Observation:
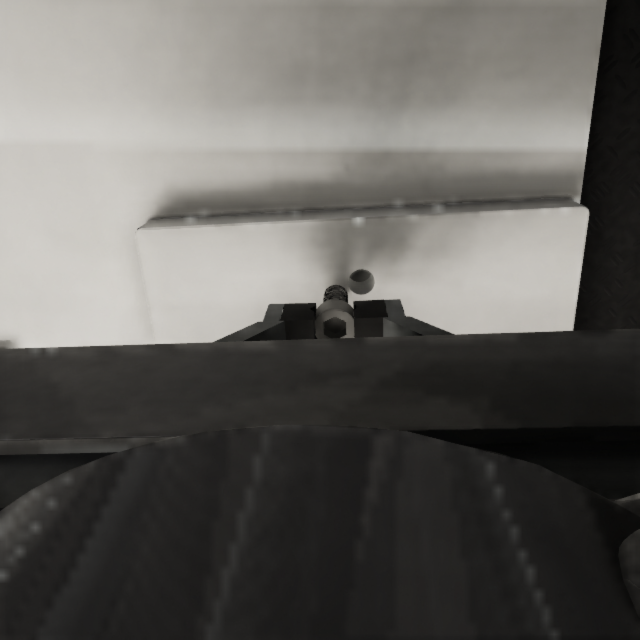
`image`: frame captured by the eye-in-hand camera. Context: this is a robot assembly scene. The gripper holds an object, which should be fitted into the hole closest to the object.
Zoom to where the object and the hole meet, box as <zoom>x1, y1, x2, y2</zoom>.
<zoom>280, 250, 420, 390</zoom>
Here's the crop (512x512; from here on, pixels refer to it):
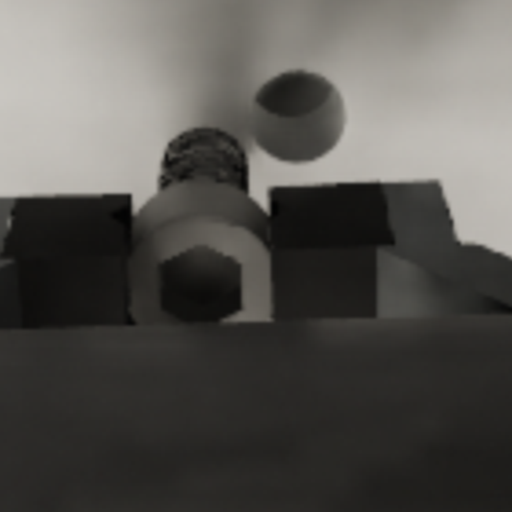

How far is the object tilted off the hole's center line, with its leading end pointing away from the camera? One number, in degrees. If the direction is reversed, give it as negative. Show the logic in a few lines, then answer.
Leading end at (203, 166)
20 mm back along its center line: (201, 248)
If it were straight, that would be at (205, 246)
The difference has a component of 1.5 px farther from the camera
At about 10.87 px/mm, that's 1.5 / 10.87 = 0.1 mm
Its rear end leans asin(0.1 / 20) = 0° that way
=> 0

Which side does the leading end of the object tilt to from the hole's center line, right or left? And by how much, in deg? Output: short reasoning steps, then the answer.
Leading end at (203, 166)
20 mm back along its center line: (201, 248)
If it were straight, that would be at (205, 246)
The difference has a component of 4.0 px left
At about 11.73 px/mm, that's 4.0 / 11.73 = 0.3 mm
Its rear end leans asin(0.3 / 20) = 1° that way, so its leading end points right
=> Right, 1°

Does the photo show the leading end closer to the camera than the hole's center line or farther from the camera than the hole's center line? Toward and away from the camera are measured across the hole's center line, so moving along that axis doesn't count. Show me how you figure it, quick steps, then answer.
Leading end at (203, 166), hole at (298, 117)
Gap along the axis ≈ 2.1 mm
Pushed straight in, it lands at (203, 159)
Its miss has a component of 33.0 px farther from the camera
Scale that way ≈ 9.94 px/mm
Offset = 33.0 / 9.94 = 3.3 mm
=> Farther
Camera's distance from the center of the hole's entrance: 18.6 cm
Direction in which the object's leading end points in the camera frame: [0.04, -0.39, 0.92]
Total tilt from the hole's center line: 1°
